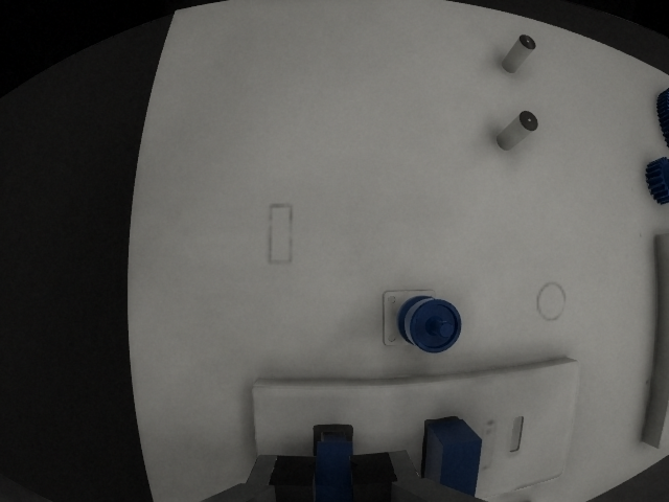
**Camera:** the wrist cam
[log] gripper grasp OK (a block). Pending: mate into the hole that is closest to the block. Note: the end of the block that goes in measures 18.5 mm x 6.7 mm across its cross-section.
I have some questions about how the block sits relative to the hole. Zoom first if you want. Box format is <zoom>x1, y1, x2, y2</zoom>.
<zoom>280, 392, 390, 502</zoom>
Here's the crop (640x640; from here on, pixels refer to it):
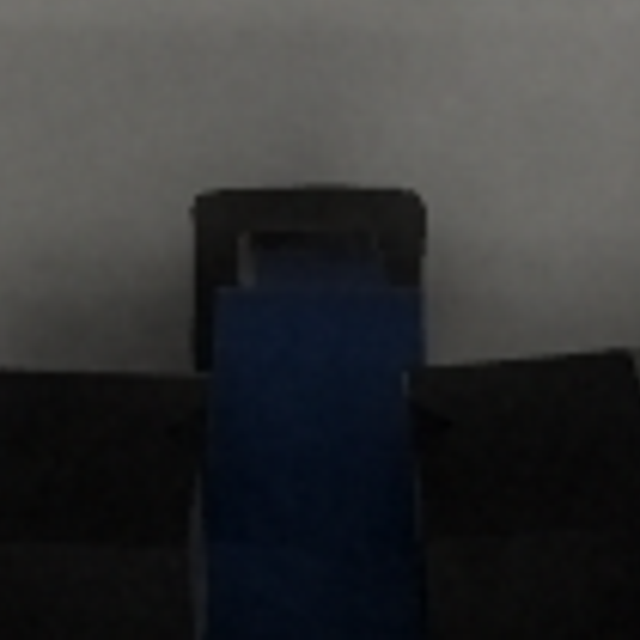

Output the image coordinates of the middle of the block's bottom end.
[317, 402]

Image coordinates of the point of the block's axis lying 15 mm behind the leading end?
[315, 525]

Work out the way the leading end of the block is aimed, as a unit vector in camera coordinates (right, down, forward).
[0.00, 0.20, 0.98]

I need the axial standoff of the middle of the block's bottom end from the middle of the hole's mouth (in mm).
3.1

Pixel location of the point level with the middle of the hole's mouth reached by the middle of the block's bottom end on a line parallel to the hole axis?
[317, 375]

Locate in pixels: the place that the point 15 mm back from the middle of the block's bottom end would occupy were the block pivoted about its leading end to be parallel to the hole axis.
[317, 551]

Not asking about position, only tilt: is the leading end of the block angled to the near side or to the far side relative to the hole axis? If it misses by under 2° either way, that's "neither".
Far side

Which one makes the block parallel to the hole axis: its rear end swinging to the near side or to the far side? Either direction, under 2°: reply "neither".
Far side

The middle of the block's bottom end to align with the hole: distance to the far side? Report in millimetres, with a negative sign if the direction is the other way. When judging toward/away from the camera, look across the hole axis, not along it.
0.4
